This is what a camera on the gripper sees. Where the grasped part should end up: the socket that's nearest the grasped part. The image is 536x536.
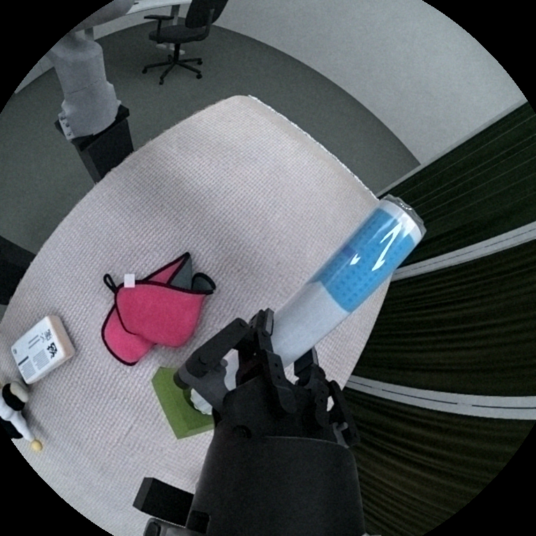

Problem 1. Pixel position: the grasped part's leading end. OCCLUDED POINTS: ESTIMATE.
[206, 399]
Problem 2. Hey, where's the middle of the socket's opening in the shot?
[200, 396]
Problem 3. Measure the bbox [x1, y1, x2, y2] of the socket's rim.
[182, 380, 217, 413]
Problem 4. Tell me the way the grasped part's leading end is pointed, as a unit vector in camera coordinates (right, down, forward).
[-0.64, 0.71, 0.29]
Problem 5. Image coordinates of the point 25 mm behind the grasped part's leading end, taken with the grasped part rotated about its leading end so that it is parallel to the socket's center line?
[215, 389]
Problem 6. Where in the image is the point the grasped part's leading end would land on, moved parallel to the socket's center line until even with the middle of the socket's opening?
[204, 401]
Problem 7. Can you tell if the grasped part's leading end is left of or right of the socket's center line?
Right
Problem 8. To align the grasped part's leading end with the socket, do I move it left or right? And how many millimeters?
7.9 mm left
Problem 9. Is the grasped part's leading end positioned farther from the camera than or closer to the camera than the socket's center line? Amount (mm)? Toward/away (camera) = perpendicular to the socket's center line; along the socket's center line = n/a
1.5 mm closer
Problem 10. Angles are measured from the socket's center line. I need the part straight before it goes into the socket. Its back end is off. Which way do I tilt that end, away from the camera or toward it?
Away from the camera.
